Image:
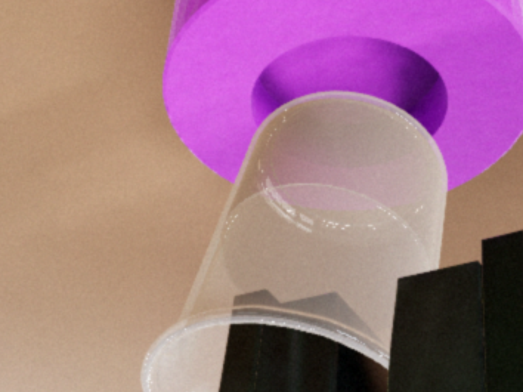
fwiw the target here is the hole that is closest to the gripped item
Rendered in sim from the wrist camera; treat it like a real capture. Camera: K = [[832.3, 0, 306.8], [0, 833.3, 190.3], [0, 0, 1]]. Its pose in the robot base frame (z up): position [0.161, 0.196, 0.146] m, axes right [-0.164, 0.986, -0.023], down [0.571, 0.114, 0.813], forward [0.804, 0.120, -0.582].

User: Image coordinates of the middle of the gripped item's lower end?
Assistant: (348, 164)
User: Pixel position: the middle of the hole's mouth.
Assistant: (348, 108)
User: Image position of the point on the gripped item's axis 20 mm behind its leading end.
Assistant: (327, 246)
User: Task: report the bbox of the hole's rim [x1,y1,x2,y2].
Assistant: [250, 35, 447, 167]
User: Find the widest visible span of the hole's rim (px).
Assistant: 197
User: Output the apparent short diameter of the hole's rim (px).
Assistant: 131
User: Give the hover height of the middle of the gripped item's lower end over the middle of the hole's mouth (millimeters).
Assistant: 11
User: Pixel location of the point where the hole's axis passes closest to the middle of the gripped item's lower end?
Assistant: (348, 157)
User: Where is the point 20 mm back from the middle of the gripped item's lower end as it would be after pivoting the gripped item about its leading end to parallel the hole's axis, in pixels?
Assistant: (349, 265)
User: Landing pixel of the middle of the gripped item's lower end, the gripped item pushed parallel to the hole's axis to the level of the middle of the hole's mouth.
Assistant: (348, 115)
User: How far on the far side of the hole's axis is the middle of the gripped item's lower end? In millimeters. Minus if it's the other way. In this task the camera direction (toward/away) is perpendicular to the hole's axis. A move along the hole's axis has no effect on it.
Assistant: +2
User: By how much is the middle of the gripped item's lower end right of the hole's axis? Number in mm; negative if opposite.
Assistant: 0
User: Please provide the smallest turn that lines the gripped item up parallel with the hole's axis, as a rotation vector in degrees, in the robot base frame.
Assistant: [-12, 11, 0]
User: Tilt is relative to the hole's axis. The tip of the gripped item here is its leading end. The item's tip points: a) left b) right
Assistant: b
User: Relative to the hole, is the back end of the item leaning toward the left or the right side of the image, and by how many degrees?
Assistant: Toward the left side, 9 degrees
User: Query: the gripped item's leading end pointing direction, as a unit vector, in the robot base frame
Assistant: [0.18, 0.21, -0.96]
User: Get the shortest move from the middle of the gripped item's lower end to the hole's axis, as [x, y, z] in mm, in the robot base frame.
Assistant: [-1.8, -0.4, 0.0]
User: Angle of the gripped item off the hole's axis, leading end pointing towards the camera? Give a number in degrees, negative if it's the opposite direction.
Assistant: -13
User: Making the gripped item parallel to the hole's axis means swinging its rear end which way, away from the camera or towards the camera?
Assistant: Away
